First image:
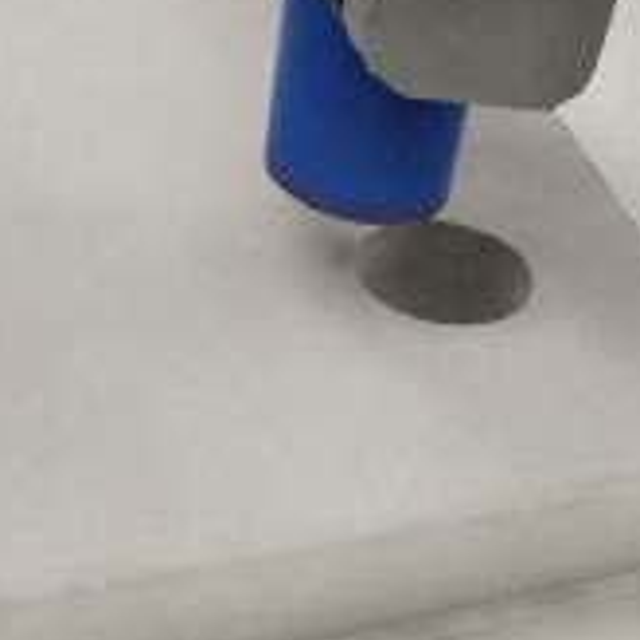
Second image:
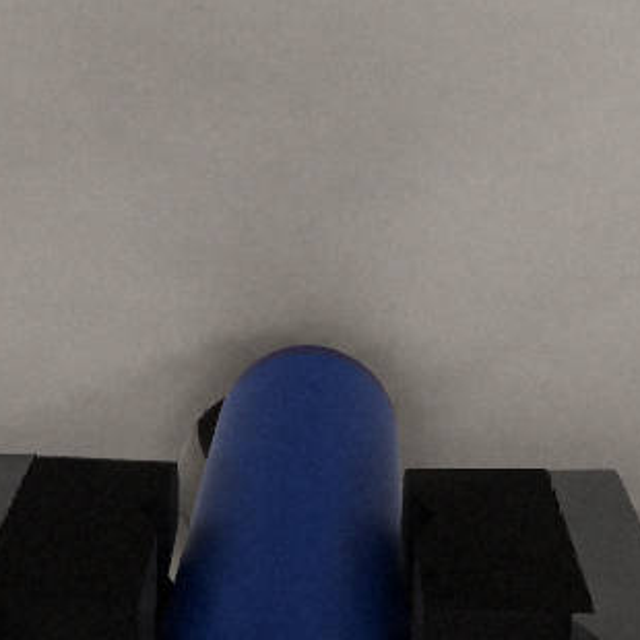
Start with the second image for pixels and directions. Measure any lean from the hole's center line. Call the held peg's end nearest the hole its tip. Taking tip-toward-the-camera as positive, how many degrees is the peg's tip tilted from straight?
4 degrees

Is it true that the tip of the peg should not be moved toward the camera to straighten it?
Yes

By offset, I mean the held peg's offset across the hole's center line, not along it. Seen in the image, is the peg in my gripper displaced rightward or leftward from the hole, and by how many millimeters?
Rightward, 3 mm

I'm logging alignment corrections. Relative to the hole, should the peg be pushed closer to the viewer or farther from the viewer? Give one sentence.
It should be pushed farther from the viewer.

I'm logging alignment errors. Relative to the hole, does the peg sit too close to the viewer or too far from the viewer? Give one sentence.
It sits too close to the viewer.

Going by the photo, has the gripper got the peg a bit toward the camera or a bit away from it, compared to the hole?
A bit toward the camera, 8 mm.
